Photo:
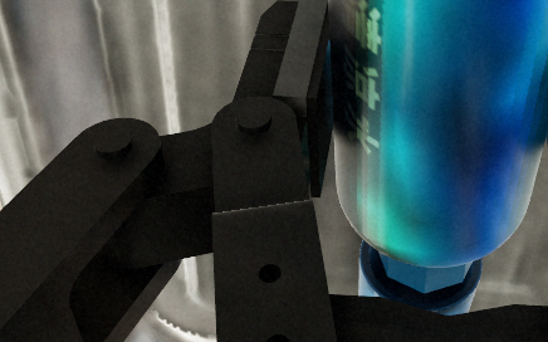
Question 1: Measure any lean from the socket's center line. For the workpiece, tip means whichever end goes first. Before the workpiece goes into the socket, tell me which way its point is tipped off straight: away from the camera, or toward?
Away
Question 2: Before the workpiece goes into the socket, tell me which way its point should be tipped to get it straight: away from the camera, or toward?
Toward
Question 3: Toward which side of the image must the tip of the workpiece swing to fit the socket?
Left
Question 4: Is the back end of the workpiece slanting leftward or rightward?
It slants leftward.
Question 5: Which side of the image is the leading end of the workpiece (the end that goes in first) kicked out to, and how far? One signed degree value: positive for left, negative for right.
-2°
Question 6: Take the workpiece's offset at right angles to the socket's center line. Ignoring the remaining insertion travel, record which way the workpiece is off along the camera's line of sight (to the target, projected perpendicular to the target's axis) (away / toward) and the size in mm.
Toward, 2 mm
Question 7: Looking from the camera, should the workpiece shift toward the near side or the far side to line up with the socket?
Far side
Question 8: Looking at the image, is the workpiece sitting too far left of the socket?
No
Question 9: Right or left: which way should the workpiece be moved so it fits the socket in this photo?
left
